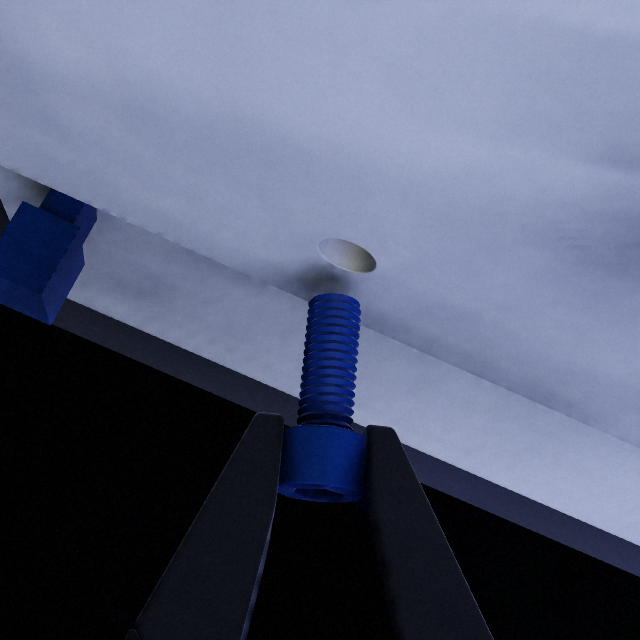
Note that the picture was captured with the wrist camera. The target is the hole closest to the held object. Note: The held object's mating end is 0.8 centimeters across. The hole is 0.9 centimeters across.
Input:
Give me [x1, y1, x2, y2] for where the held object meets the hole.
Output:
[140, 190, 500, 550]
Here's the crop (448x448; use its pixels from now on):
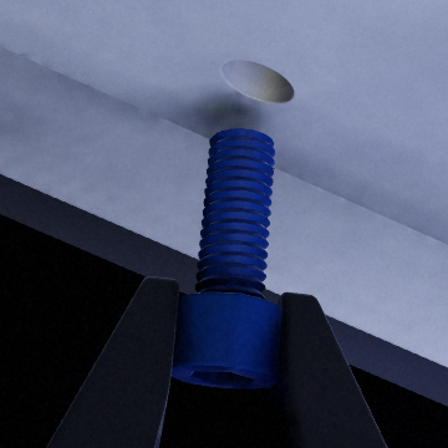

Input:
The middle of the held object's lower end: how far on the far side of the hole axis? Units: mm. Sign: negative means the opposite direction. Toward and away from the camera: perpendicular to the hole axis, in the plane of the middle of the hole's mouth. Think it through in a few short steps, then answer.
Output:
Leading end at [242, 142], hole at [257, 83]
Gap along the axis ≈ 6.0 mm
Pushed straight in, it lands at [259, 101]
Its miss has a component of 16.0 px further from the camera
Scale that way ≈ 3.63 px/mm
Offset = 16.0 / 3.63 = 4.4 mm
So: 4.4

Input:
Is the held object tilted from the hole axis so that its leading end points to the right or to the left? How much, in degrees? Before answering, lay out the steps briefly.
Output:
Leading end at [242, 142]
20 mm back along its center line: [228, 303]
If it were straight, that would be at [182, 293]
The difference has a component of 47.1 px to the right
At about 8.81 px/mm, that's 47.1 / 8.81 = 5.3 mm
Its back end leans asin(5.3 / 20) = 15° that way, so its leading end points to the left
So: left, 15 deg

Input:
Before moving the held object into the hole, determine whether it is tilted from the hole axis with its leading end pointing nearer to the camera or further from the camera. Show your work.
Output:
If it were straight, the held object would be seen about 67° from end-on
It's seen about 65° from end-on
Its back end leans 67 - 65 = 2° nearer to the camera, so its leading end points further from the camera
So: further

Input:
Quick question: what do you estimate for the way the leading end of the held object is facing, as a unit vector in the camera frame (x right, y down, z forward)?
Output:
[0.09, -0.91, 0.39]

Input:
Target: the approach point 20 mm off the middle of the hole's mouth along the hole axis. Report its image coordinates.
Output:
[196, 231]

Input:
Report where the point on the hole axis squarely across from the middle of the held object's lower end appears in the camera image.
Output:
[239, 125]

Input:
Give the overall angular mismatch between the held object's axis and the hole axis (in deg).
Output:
16 deg
